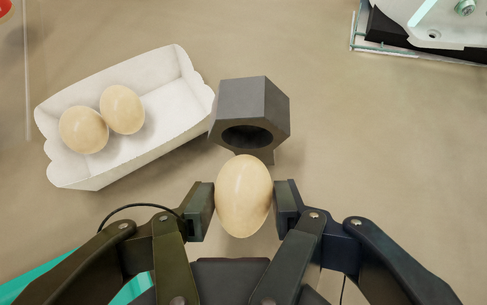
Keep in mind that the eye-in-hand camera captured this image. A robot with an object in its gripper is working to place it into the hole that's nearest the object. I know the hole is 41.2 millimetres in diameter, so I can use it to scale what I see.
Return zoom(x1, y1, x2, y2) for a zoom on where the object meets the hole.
zoom(160, 80, 340, 260)
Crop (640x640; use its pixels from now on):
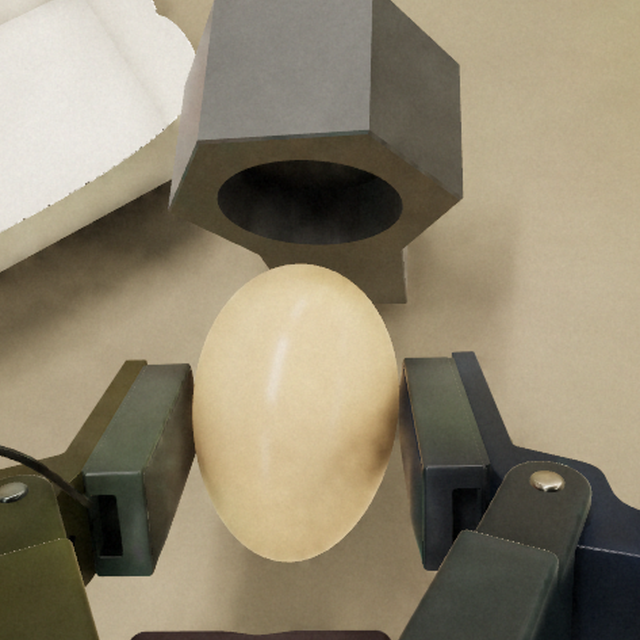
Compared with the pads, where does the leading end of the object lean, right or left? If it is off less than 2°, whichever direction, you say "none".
right
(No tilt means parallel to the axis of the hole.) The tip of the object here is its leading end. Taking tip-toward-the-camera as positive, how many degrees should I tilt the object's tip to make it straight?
-7.7 degrees
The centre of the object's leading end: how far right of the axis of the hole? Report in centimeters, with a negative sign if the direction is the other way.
0.00
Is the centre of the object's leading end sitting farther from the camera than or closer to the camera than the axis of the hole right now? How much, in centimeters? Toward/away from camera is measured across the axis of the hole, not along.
0.05 cm farther
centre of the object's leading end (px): [306, 266]
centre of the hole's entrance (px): [309, 206]
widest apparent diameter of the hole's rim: 185 px
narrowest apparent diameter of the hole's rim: 84 px
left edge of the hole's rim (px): [217, 201]
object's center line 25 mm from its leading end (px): [297, 382]
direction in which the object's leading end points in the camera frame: [0.08, -0.96, 0.26]
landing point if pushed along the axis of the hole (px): [309, 207]
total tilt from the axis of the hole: 7.8°
